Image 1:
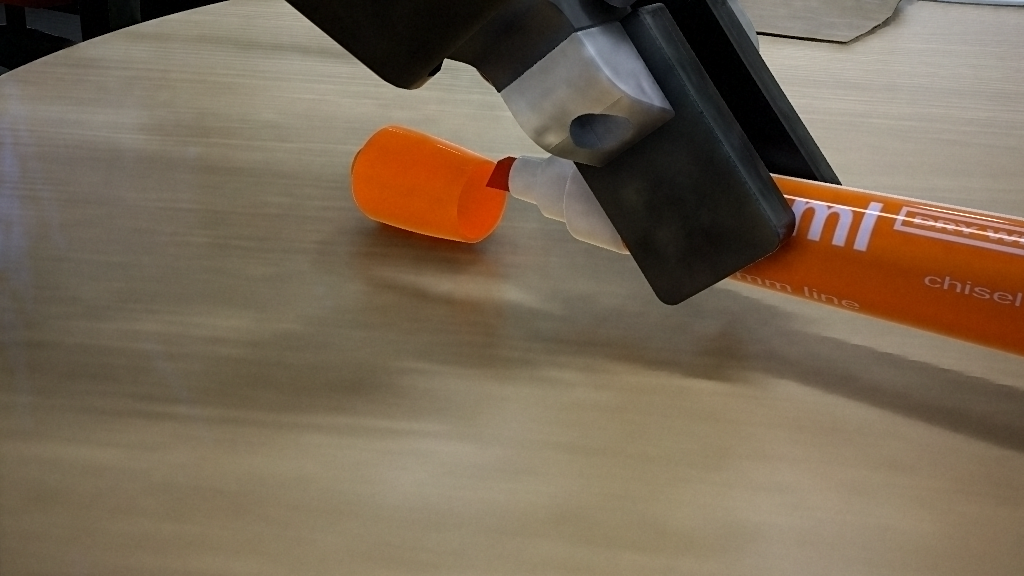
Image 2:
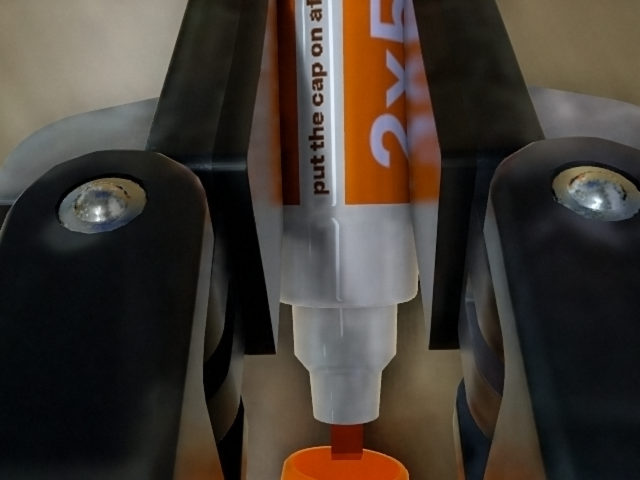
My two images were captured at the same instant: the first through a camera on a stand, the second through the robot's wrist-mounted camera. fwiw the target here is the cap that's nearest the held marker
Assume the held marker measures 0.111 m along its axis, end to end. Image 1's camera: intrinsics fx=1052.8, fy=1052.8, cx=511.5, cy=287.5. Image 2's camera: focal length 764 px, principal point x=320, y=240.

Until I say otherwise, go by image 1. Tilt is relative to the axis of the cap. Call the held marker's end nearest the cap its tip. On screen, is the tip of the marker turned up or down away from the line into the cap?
down
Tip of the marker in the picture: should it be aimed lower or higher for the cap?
higher
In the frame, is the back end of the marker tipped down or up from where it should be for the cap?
up
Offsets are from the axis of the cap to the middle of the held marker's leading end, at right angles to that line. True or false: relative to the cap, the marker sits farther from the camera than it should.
False
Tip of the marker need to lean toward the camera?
No
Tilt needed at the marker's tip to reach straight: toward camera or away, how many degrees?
Away, 4°
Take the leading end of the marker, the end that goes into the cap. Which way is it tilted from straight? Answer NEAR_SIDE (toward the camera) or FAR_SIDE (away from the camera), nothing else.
NEAR_SIDE
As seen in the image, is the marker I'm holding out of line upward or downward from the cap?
upward
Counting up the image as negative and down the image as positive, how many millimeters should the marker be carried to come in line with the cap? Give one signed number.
+5 mm
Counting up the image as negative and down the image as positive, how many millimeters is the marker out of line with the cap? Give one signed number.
-5 mm
